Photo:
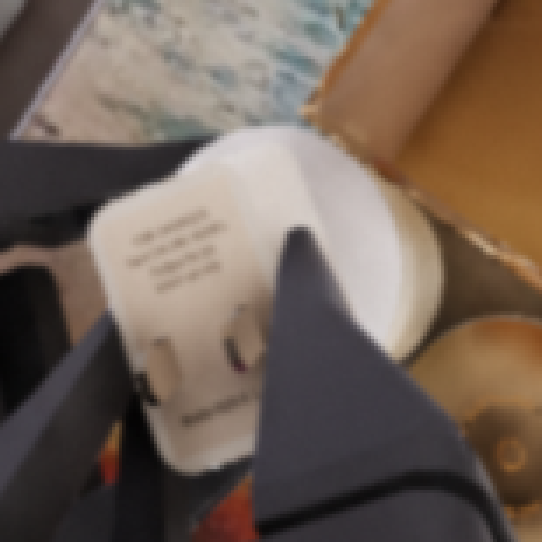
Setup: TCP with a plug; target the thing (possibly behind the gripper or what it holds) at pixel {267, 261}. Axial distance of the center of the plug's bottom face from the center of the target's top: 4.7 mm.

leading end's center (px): (262, 261)
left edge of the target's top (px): (140, 262)
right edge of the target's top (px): (400, 260)
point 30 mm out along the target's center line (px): (227, 255)
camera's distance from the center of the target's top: 22.6 cm
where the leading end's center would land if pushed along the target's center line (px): (268, 262)
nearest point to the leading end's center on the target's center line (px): (261, 260)
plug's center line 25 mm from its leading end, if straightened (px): (228, 256)

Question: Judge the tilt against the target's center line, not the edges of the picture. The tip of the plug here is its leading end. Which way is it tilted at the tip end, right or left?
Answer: left

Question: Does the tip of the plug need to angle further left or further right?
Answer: Further right

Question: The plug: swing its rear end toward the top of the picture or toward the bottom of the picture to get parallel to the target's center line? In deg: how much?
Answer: 10° up

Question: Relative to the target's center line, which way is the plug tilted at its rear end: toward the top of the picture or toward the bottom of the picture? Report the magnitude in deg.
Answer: 10° down

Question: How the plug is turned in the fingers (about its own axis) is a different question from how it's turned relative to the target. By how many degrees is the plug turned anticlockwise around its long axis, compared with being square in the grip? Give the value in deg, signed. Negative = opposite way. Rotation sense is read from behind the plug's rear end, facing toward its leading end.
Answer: 2
